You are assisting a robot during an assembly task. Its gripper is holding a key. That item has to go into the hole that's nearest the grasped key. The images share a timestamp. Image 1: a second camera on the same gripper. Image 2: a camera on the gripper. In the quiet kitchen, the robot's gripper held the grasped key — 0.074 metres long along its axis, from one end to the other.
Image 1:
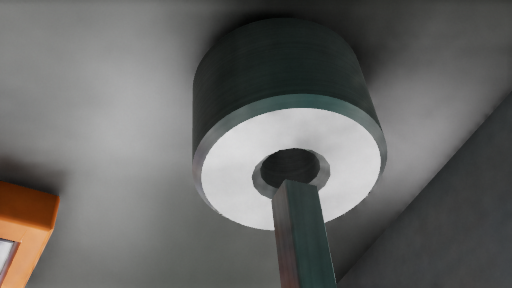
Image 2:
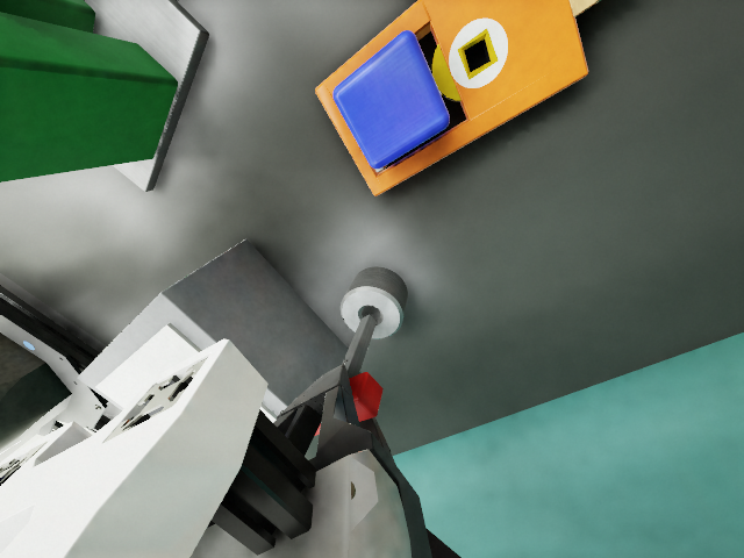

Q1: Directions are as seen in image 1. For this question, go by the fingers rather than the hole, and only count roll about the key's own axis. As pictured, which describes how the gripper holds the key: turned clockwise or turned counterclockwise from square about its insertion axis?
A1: It's held turned counterclockwise from square.
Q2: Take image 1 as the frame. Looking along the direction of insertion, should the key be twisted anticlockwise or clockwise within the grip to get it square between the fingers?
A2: clockwise
